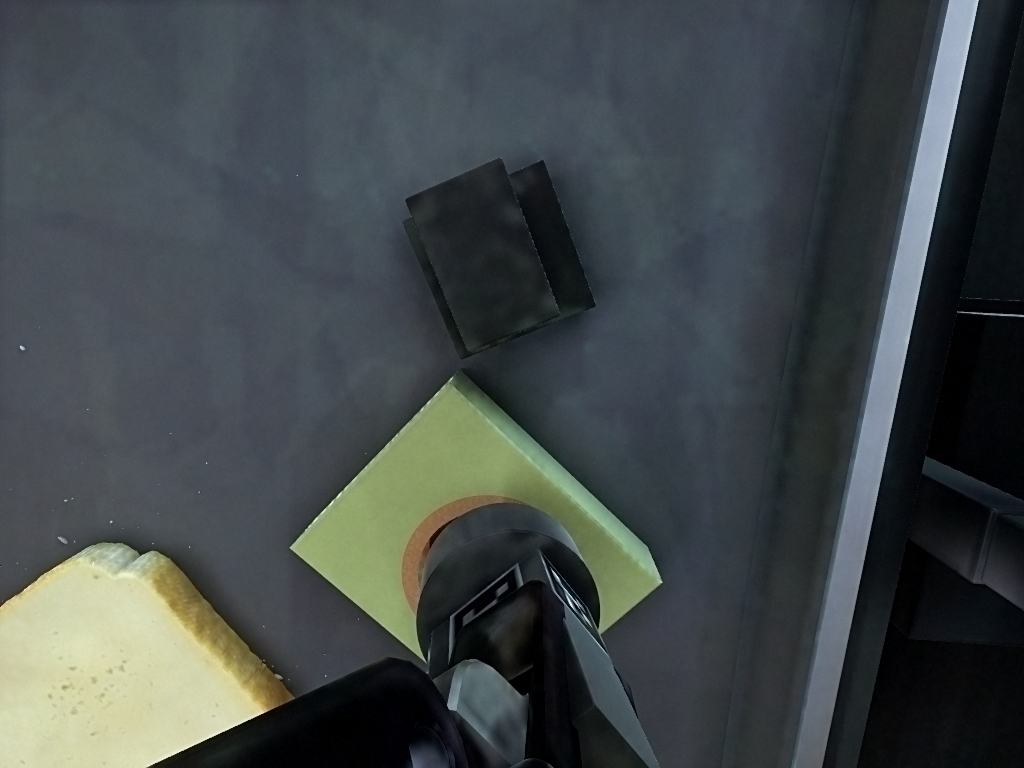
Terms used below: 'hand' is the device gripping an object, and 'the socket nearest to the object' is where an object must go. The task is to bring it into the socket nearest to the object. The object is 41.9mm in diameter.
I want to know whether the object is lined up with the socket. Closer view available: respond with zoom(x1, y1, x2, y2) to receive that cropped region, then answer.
zoom(190, 228, 730, 768)
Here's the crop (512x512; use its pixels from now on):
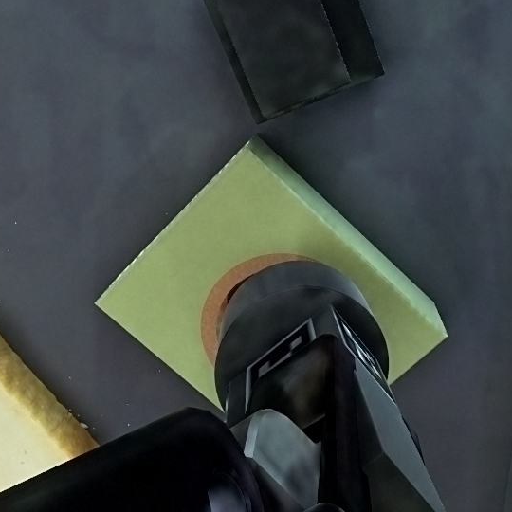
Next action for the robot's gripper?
Tilt the object's tail end 8° left and 7° to the far side, pivoting on its leading end. Shift the object 4 mm left and 14 mm to the far side. Then slide it straight in.
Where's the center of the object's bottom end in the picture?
(296, 333)
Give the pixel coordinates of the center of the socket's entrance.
(283, 331)
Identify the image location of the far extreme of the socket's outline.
(277, 390)
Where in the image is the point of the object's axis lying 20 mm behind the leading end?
(304, 374)
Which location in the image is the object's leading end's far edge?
(289, 404)
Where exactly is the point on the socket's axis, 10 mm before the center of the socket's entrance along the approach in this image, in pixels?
(281, 350)
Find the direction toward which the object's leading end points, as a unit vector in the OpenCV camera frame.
[-0.11, -0.10, 0.99]
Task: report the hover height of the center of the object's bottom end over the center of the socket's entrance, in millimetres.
21
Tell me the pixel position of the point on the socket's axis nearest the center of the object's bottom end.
(277, 375)
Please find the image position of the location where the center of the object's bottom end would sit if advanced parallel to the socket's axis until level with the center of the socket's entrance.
(300, 294)
